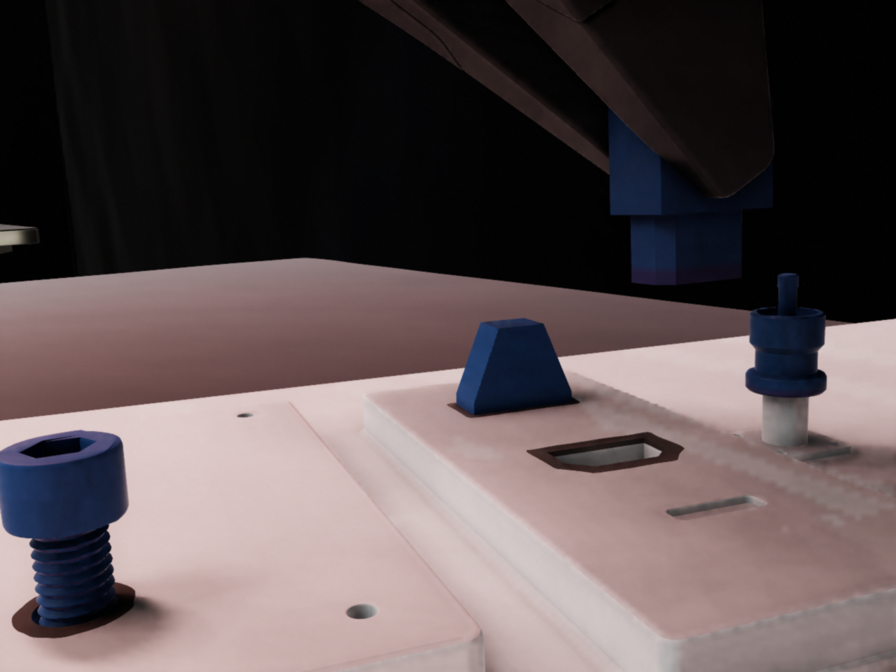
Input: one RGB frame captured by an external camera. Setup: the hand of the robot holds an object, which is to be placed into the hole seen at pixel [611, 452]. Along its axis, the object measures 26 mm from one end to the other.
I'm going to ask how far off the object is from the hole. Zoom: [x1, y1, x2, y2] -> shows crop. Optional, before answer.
[396, 70, 896, 570]
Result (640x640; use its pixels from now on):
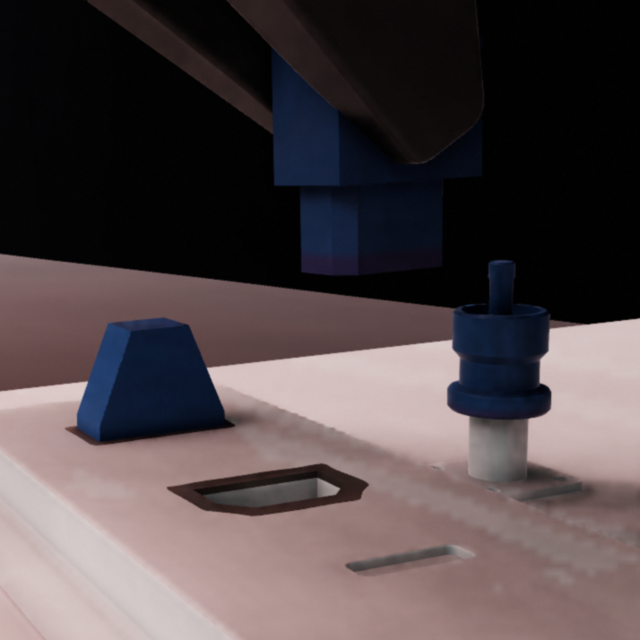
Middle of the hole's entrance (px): [275, 490]
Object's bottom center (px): [378, 268]
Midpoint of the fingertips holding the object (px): [387, 150]
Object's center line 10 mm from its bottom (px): [377, 183]
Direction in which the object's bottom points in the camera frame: [0.05, 0.99, 0.15]
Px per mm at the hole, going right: 8.0
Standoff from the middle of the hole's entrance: 2.8 cm
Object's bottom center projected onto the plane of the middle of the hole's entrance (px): [376, 498]
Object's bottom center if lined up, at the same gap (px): [274, 267]

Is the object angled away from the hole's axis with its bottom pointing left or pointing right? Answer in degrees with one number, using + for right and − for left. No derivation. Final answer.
1

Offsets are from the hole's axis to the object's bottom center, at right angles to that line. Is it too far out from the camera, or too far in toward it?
Too far in toward the camera, 2 mm.

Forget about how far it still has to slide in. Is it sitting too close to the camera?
Yes
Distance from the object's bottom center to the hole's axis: 1.2 cm
